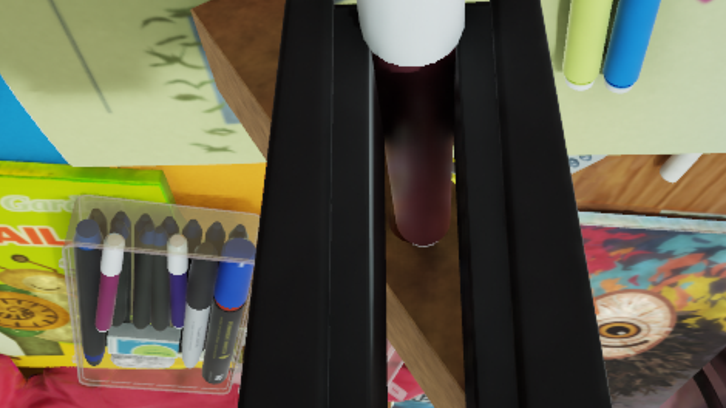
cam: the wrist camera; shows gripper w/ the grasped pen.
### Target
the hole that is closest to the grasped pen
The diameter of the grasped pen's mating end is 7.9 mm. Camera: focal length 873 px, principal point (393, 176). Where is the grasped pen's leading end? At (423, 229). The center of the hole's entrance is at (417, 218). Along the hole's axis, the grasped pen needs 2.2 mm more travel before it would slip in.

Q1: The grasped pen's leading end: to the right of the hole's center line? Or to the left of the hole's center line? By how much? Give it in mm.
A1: Right, 0.9 mm
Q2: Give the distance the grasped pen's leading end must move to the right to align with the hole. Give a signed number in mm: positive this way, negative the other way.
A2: -0.9
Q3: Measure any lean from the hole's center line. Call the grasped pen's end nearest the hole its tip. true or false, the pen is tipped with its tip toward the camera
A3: false
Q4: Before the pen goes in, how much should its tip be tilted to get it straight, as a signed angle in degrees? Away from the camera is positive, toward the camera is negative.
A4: -14°
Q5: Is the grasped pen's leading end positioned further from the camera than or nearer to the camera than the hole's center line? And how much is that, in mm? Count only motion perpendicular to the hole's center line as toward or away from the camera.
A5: Nearer, 3.4 mm
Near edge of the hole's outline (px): (418, 244)
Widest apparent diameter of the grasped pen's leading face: 42 px
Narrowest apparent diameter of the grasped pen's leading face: 40 px
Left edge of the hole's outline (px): (387, 219)
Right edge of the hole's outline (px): (447, 216)
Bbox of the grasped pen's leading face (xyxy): [402, 209, 444, 249]
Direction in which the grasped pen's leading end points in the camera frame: [0.05, 0.35, 0.94]
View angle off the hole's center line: 31 degrees
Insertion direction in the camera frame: [0.05, 0.56, 0.83]
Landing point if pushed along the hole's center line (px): (424, 236)
